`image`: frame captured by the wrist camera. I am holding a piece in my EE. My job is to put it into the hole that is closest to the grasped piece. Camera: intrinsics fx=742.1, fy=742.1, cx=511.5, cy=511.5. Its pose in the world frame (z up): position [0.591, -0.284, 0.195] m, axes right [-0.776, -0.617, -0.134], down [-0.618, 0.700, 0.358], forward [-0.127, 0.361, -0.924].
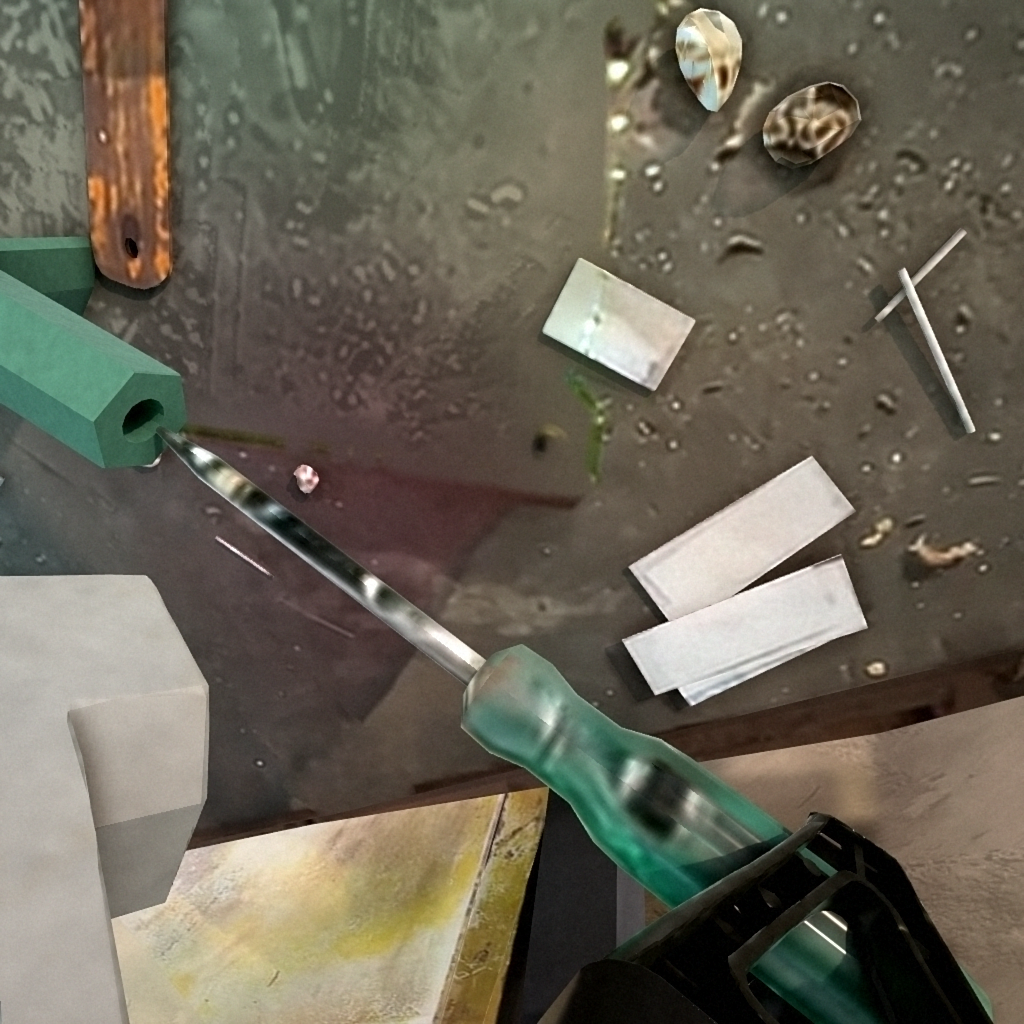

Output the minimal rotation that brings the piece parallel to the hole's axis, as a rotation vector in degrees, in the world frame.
[2, -3, 4]
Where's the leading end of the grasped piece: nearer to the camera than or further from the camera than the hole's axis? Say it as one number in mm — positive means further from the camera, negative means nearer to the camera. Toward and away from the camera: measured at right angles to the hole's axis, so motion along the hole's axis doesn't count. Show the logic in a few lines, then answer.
Leading end at (159, 429), hole at (143, 421)
Gap along the axis ≈ 1.1 mm
Pushed straight in, it lands at (155, 426)
Its miss has a component of 12.5 px further from the camera
Scale that way ≈ 3.58 px/mm
Offset = 12.5 / 3.58 = 3.5 mm
So: 3.5
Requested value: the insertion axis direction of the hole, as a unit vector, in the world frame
[0.92, 0.28, -0.28]
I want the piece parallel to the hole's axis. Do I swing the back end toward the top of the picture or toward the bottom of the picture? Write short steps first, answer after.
Leading end at (159, 429)
50 mm back along its center line: (346, 573)
If it were straight, that would be at (362, 552)
The difference has a component of 25.7 px toward the bottom of the picture
At about 5.63 px/mm, that's 25.7 / 5.63 = 4.6 mm
Its back end leans asin(4.6 / 50) = 5° that way, so its leading end points toward the top of the picture
So: up
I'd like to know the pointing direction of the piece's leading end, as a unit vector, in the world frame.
[0.92, 0.20, -0.33]
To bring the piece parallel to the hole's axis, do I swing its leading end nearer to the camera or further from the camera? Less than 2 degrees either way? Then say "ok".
ok
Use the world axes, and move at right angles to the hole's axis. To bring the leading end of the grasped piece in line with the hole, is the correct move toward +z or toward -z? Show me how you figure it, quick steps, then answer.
Move toward the bottom of the picture ≈ 0.2 mm, along [-0.10, 0.85, 0.51]
Move further from the camera ≈ -3.5 mm, along [-0.38, 0.44, -0.81]
z: 0.2 × 0.51 + -3.5 × -0.81 = 2.9 mm
So: +z
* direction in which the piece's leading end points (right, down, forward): [-0.80, -0.55, 0.26]
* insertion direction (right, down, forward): [-0.85, -0.47, 0.24]
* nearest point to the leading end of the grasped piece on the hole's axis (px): (147, 423)
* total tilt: 5 degrees
